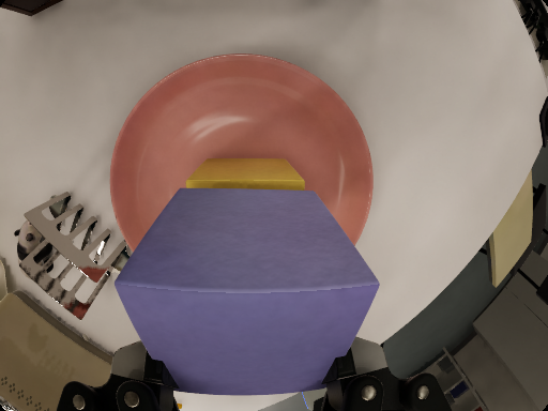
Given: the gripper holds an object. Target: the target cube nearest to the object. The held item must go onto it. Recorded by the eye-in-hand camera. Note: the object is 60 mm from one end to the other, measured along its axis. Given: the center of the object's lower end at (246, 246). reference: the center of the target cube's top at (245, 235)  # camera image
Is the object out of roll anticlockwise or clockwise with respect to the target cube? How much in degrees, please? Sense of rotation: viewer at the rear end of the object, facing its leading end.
1.3° clockwise
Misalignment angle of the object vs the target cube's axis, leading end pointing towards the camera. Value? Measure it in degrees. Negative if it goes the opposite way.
2.4
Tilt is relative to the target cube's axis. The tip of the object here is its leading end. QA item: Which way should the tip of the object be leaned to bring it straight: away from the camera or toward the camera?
The tip should be leaned 2.4° away from the camera.
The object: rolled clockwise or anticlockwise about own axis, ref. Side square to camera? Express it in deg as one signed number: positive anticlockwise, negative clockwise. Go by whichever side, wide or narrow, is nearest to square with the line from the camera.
-0.4
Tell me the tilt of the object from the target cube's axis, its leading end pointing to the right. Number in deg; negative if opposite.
0.1
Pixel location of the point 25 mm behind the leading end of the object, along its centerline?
(246, 282)
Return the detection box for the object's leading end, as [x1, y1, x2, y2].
[178, 187, 315, 289]
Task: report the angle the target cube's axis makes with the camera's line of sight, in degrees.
28.6
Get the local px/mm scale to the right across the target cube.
1.9
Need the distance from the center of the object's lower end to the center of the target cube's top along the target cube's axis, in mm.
13
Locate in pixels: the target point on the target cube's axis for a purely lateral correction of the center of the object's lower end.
(245, 248)
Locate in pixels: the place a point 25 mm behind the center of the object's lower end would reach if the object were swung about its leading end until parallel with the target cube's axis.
(246, 280)
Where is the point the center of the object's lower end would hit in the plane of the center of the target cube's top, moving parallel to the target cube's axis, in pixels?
(246, 234)
